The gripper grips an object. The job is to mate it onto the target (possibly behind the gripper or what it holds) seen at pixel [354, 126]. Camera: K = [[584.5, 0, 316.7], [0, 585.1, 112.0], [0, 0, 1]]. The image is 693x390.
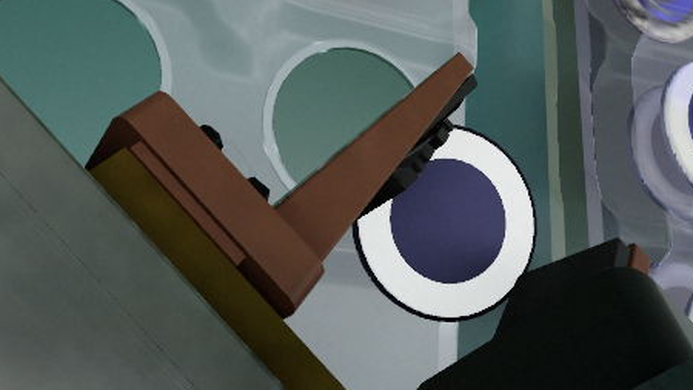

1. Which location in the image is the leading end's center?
x=444, y=219
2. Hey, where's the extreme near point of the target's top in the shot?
x=267, y=151
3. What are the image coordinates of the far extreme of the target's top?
x=432, y=104
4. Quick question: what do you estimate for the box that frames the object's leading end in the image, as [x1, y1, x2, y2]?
[351, 125, 532, 320]
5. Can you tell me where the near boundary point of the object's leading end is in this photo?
x=356, y=251
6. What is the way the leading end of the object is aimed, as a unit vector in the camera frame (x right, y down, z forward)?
[-0.19, 0.18, 0.97]
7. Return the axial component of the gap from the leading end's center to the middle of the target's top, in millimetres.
14.8 mm
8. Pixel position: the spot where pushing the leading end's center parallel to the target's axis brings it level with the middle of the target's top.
x=413, y=224
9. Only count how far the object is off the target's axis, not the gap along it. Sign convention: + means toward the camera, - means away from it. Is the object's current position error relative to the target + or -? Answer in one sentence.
The error is -.
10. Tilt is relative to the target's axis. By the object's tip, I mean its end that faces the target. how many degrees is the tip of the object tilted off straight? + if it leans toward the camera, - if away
-8.8°
